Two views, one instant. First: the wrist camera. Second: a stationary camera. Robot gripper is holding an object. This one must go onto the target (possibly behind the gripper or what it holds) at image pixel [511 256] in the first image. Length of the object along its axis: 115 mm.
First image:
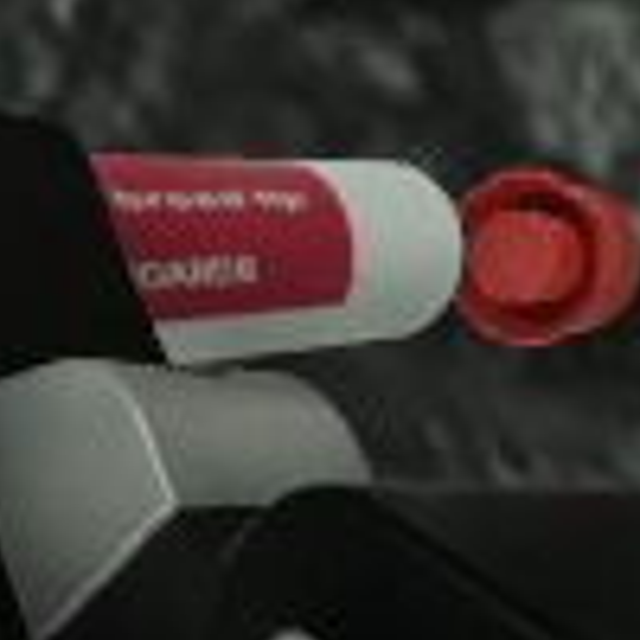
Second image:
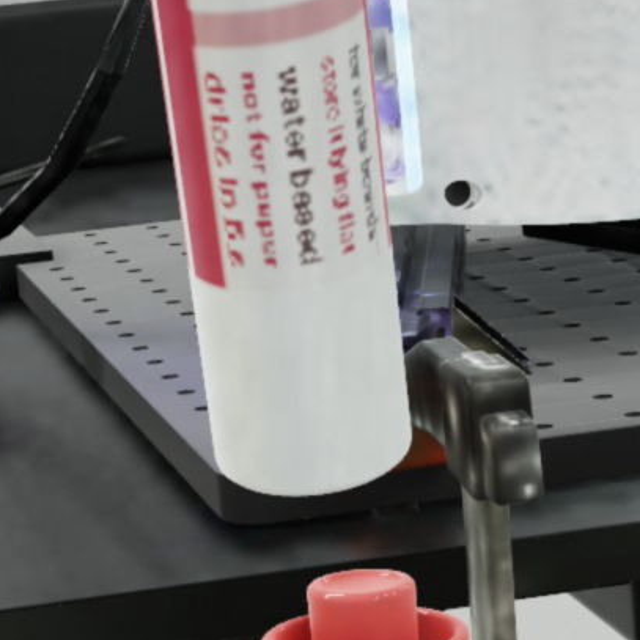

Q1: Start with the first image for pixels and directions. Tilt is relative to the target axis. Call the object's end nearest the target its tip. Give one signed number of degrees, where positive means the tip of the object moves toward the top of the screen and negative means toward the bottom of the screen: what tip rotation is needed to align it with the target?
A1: -3
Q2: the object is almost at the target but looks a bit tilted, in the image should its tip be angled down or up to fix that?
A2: its tip should be angled down.
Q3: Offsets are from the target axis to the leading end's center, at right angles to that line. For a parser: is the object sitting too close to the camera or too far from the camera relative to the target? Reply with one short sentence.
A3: It is too far from the camera.
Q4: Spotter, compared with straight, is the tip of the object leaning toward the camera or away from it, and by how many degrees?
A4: Toward the camera, 14°
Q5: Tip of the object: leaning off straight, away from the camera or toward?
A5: Toward
